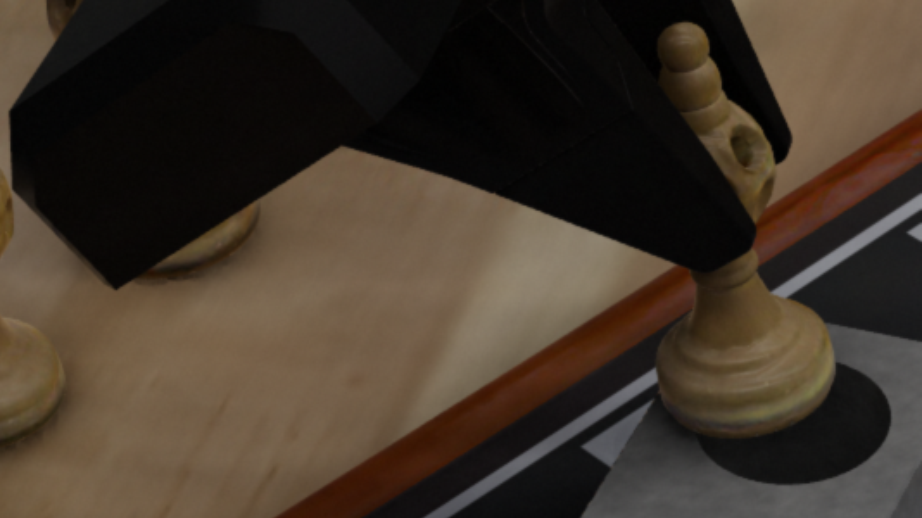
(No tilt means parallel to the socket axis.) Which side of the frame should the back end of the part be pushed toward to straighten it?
Right
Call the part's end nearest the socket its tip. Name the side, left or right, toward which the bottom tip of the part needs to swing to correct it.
left
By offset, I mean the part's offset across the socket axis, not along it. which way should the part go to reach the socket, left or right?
right
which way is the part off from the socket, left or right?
left
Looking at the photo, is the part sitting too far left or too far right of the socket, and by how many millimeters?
Too far left, 6 mm
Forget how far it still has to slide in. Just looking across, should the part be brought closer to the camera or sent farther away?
closer
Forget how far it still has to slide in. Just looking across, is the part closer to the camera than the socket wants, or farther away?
farther away
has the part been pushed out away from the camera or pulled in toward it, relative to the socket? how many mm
pushed out away from the camera, 5 mm
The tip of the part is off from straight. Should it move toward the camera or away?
away
